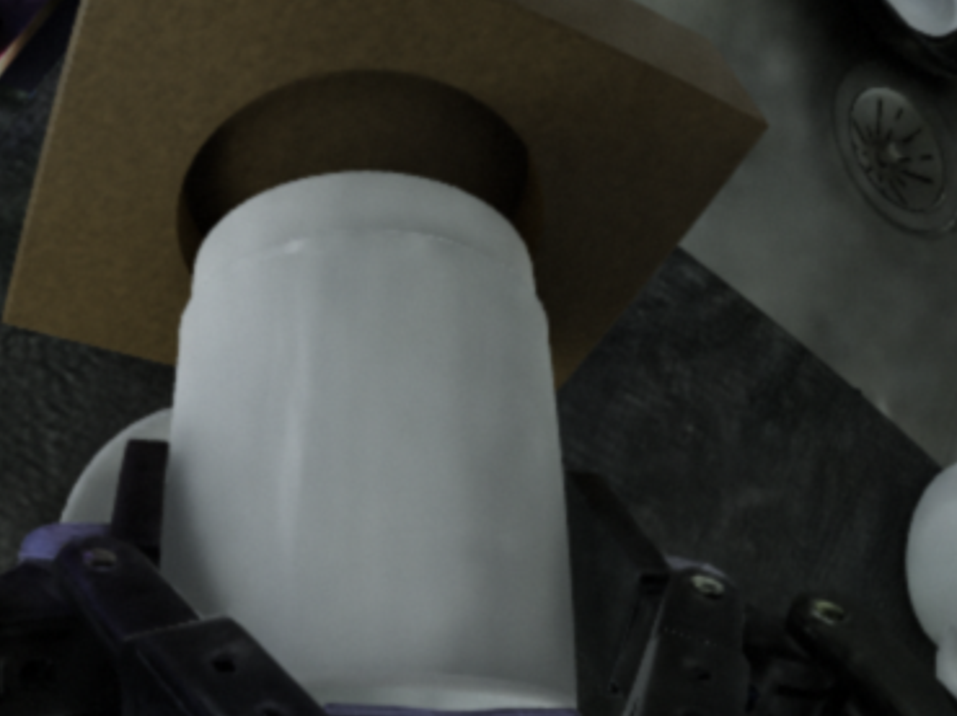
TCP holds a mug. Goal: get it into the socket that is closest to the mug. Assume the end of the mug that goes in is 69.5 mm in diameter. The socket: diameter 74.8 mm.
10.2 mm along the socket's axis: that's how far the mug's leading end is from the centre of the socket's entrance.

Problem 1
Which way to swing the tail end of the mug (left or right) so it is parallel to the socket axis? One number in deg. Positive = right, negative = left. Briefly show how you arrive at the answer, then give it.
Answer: Leading end at (363, 279)
50 mm back along its center line: (364, 517)
If it were straight, that would be at (379, 485)
The difference has a component of 18.5 px left
At about 5.96 px/mm, that's 18.5 / 5.96 = 3.1 mm
Its tail end leans asin(3.1 / 50) = 4° that way, so its leading end points right
Final answer: 4
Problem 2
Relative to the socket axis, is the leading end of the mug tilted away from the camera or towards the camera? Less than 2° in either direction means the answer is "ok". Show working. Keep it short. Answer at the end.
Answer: If it were straight, the mug would be seen about 42° from end-on
It's seen about 54° from end-on
Its tail end leans 54 - 42 = 12° away from the camera, so its leading end points towards the camera
Final answer: towards
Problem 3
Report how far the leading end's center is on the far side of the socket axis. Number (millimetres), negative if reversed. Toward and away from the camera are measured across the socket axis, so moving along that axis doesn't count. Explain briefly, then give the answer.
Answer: Leading end at (363, 279), socket at (362, 230)
Gap along the axis ≈ 10.2 mm
Pushed straight in, it lands at (360, 246)
Its miss has a component of 15.4 px away from the camera
Scale that way ≈ 3.79 px/mm
Offset = 15.4 / 3.79 = 4.1 mm
Final answer: 4.1
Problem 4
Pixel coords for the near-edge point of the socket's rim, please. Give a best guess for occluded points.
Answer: (344, 70)
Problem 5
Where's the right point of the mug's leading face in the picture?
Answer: (529, 274)
